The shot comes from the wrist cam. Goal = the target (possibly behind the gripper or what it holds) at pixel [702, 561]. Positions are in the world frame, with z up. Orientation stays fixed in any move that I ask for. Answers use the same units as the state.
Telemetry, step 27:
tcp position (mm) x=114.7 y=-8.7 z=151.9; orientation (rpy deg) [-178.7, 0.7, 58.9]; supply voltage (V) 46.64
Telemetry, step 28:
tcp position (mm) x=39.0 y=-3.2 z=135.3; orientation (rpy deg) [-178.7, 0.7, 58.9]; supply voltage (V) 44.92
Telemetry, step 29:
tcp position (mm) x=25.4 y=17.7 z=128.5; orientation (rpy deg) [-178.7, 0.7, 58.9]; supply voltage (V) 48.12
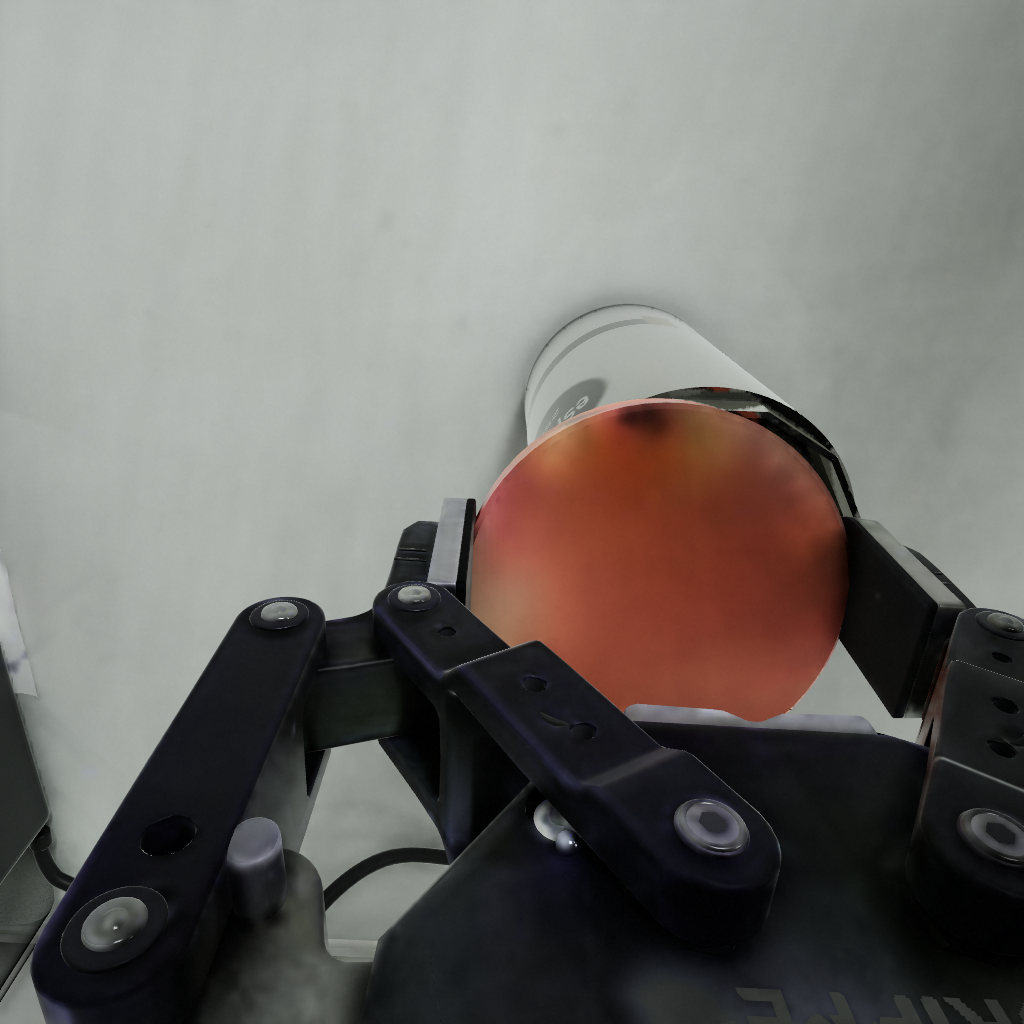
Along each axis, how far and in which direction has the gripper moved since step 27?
x=-89.3 y=26.4 z=-23.4
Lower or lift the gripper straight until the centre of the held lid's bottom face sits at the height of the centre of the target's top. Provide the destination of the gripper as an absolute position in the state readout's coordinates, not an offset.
x=25.4 y=17.7 z=120.5
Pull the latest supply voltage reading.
48.12 V
